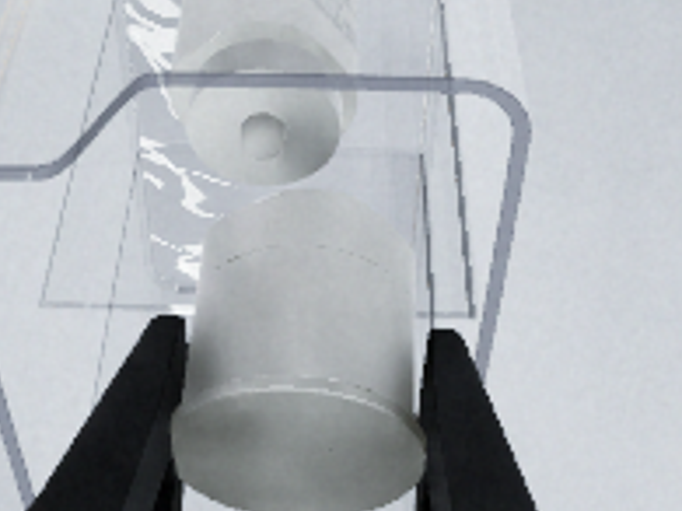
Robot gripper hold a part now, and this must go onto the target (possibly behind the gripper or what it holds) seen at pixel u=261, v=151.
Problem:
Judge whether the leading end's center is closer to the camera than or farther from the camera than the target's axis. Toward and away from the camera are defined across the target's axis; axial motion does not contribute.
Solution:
Farther

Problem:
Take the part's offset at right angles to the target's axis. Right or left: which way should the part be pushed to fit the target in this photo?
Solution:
It should be pushed to the left.

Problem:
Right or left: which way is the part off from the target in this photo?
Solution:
It's off to the right.

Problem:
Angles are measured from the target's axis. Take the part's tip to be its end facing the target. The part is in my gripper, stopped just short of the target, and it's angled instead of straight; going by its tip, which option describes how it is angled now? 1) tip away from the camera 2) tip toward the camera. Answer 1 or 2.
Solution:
2

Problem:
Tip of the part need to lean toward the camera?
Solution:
No
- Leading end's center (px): (307, 259)
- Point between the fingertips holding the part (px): (305, 354)
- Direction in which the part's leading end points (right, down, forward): [0.07, -0.78, 0.63]
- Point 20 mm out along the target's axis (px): (251, 272)
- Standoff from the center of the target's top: 16 mm
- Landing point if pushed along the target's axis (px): (311, 167)
